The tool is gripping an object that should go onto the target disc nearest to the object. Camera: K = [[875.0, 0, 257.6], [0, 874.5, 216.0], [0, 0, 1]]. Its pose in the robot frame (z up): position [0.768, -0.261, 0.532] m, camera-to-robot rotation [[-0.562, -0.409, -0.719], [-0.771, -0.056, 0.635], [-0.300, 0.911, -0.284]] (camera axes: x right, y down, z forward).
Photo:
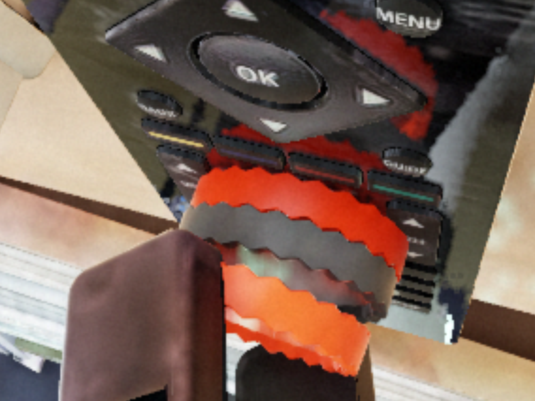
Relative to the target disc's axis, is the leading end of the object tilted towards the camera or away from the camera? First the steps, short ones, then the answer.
If it were straight, the object would be seen about 78° from end-on
It's seen about 82° from end-on
Its rear end leans 82 - 78 = 4° away from the camera, so its leading end points towards the camera
Answer: towards
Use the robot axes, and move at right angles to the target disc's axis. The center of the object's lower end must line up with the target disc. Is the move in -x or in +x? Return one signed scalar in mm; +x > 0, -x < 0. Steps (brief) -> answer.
Move right ≈ 2.0 mm, along [-0.63, -0.77, 0.00]
Move away from the camera ≈ 5.0 mm, along [-0.77, 0.63, 0.00]
x: 2.0 × -0.63 + 5.0 × -0.77 = -5.1 mm
Answer: -5.1
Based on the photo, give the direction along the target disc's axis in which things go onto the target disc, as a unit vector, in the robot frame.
[0.00, 0.00, -1.00]
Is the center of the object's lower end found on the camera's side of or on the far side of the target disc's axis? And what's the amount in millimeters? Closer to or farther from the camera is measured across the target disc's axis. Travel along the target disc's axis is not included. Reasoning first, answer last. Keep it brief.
Leading end at (261, 290), target disc at (277, 286)
Gap along the axis ≈ 2.3 mm
Pushed straight on, it lands at (266, 274)
Its miss has a component of 7.6 px towards the camera
Scale that way ≈ 1.53 px/mm
Offset = 7.6 / 1.53 = 5.0 mm
Answer: 5.0 mm to the camera's side
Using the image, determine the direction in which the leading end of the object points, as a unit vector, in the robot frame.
[0.01, -0.10, -0.99]
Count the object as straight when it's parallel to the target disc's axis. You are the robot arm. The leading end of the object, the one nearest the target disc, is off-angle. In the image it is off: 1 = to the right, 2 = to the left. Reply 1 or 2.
1
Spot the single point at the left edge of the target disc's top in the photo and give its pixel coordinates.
(169, 251)
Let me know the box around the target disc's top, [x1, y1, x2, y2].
[170, 242, 385, 325]
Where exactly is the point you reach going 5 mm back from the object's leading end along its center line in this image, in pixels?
(247, 323)
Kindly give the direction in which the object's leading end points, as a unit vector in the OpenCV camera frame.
[0.37, -0.91, 0.21]
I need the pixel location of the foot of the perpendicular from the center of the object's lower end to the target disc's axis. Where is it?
(272, 301)
